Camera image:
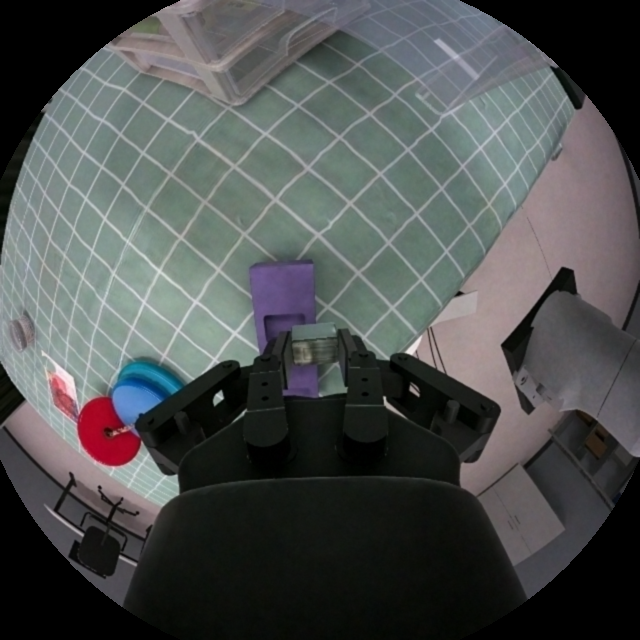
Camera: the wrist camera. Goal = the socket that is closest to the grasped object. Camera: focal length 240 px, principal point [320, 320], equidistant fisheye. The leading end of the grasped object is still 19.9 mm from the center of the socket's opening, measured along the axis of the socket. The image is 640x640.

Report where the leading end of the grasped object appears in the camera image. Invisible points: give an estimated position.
[313, 336]
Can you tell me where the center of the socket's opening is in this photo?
[285, 328]
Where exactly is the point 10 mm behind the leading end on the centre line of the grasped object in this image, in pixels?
[314, 344]
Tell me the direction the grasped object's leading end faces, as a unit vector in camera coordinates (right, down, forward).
[-0.08, -0.53, 0.84]
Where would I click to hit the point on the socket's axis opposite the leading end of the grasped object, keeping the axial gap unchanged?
[283, 339]
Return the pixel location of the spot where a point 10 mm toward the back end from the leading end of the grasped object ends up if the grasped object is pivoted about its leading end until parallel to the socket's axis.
[314, 342]
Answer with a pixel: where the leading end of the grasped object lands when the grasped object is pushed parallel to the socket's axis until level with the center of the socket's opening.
[312, 325]
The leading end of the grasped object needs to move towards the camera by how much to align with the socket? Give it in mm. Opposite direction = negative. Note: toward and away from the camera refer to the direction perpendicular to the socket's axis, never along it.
-2.7
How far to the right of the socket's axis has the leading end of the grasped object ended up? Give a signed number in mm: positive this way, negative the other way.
21.4
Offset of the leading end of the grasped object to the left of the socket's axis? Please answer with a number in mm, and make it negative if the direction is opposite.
-21.4
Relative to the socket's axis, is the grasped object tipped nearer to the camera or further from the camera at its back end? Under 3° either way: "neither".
further
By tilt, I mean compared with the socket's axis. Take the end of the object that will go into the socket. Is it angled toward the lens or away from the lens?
Toward the lens
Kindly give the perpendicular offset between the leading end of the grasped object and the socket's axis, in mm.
21.6
